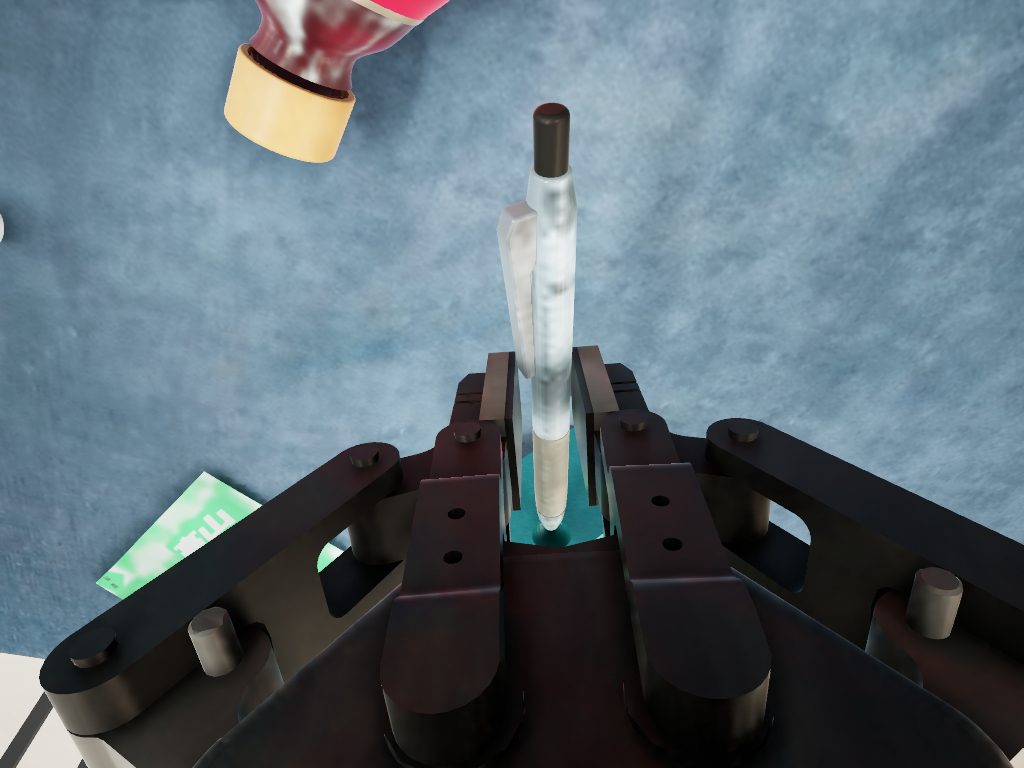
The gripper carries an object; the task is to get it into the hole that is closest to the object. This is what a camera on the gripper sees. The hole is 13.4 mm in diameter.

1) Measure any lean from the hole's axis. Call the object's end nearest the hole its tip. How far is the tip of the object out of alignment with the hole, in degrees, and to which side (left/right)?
2 degrees, left
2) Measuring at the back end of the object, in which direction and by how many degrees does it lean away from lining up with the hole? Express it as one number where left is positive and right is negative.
-2°
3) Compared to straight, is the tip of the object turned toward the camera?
No
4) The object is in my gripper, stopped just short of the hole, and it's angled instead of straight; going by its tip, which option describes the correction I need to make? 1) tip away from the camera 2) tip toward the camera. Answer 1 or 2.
2
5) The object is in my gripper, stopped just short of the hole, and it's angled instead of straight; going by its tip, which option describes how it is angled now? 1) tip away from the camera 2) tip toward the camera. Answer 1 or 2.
1
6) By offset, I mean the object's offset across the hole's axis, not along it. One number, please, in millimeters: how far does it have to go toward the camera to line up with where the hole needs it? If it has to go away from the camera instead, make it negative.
+2.8 mm
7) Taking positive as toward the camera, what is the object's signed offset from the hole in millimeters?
-2.8 mm
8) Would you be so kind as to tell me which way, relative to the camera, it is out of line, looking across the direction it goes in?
Away from the camera
